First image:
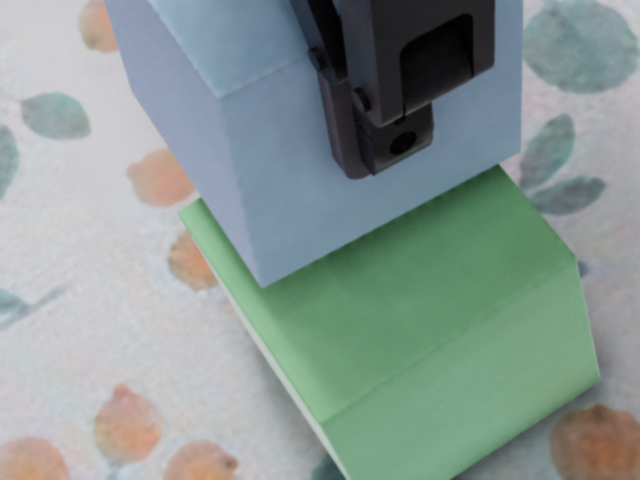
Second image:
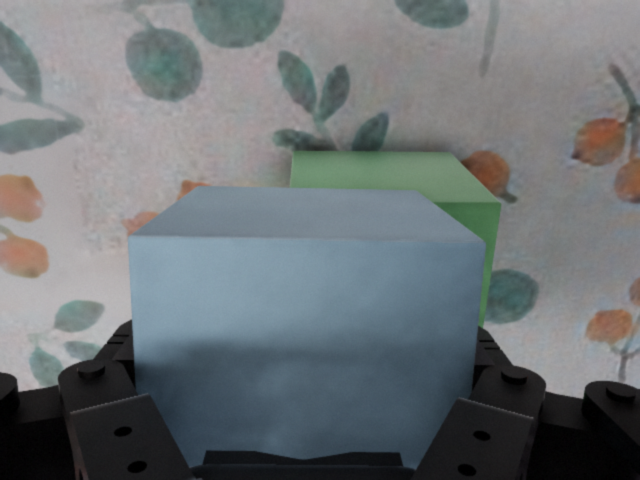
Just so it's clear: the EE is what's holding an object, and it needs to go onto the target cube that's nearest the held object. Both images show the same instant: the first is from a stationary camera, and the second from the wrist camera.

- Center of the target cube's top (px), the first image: (368, 232)
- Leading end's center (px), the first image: (321, 121)
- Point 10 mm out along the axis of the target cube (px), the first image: (360, 211)
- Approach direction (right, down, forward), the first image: [0.22, 0.48, 0.85]
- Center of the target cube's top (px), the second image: (388, 298)
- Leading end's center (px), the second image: (305, 293)
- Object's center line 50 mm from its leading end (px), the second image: (304, 361)
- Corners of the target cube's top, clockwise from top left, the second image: (286, 199), (503, 202), (476, 383), (287, 382)
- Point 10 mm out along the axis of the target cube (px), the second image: (392, 312)
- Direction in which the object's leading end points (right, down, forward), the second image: [-0.02, -0.24, 0.97]
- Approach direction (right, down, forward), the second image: [-0.02, -0.37, 0.93]
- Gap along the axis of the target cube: 8 mm
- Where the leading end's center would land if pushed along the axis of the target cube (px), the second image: (305, 282)
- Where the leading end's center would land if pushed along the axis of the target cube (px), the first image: (328, 138)

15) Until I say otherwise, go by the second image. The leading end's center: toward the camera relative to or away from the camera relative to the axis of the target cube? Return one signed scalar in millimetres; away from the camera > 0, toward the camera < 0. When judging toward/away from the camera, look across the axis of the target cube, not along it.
-11

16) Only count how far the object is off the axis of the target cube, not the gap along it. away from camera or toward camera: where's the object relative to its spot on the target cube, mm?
toward camera, 11 mm

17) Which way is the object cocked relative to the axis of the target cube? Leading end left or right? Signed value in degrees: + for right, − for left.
-1

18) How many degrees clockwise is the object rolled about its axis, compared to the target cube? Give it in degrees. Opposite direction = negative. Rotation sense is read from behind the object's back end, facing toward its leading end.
1

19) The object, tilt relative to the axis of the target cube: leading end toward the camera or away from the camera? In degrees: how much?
Away, 8°

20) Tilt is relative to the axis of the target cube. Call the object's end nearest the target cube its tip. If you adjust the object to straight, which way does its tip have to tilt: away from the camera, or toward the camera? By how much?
Toward the camera, 8 degrees

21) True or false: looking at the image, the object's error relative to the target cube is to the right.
False

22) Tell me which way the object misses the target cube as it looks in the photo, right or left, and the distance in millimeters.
Left, 27 millimeters
